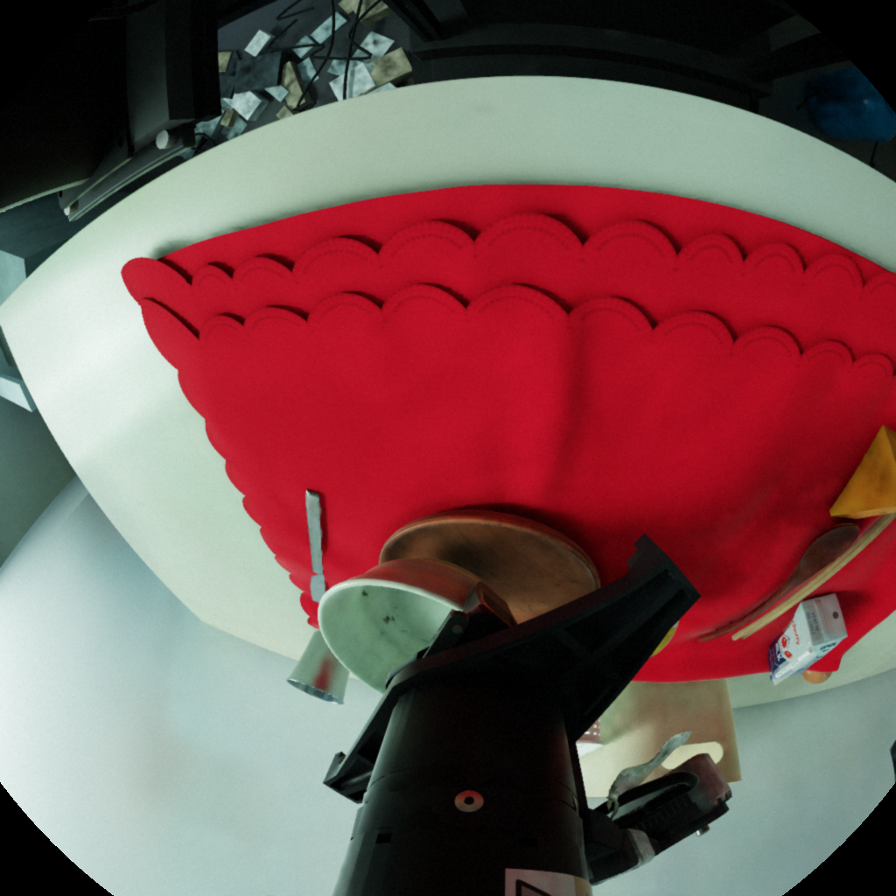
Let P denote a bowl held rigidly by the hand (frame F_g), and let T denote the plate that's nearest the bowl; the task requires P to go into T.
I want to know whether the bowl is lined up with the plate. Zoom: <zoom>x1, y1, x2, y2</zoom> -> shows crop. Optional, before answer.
<zoom>190, 320, 660, 790</zoom>
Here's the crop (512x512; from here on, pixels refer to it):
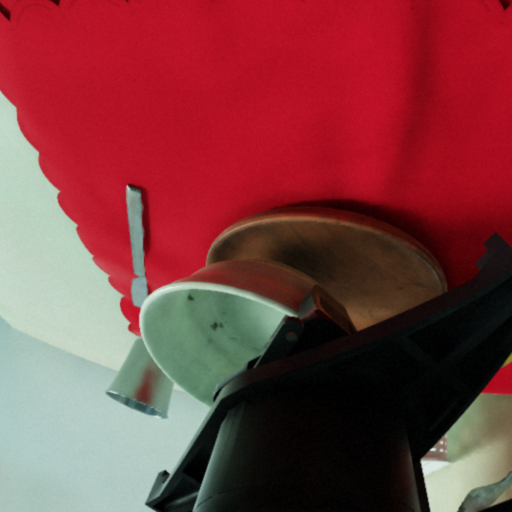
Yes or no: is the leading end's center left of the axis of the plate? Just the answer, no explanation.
yes
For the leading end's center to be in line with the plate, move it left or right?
right
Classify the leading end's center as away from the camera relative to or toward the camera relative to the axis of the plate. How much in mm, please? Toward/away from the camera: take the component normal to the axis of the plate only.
away, 7.1 mm
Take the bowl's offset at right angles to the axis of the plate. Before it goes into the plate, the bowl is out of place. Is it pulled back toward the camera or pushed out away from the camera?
Pushed out
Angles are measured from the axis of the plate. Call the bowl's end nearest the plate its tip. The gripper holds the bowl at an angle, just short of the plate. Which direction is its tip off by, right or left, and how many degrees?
Right, 7 degrees
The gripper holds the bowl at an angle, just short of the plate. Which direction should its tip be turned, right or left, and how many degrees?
Left, 7 degrees
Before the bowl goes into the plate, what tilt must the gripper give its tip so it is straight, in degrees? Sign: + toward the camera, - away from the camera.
+15°
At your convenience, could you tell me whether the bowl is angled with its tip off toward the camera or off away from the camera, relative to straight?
Away
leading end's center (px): (272, 311)
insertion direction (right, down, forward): [0.21, -0.62, 0.75]
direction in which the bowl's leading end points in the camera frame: [0.31, -0.38, 0.87]
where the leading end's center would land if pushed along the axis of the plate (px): (277, 292)
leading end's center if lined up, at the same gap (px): (319, 315)
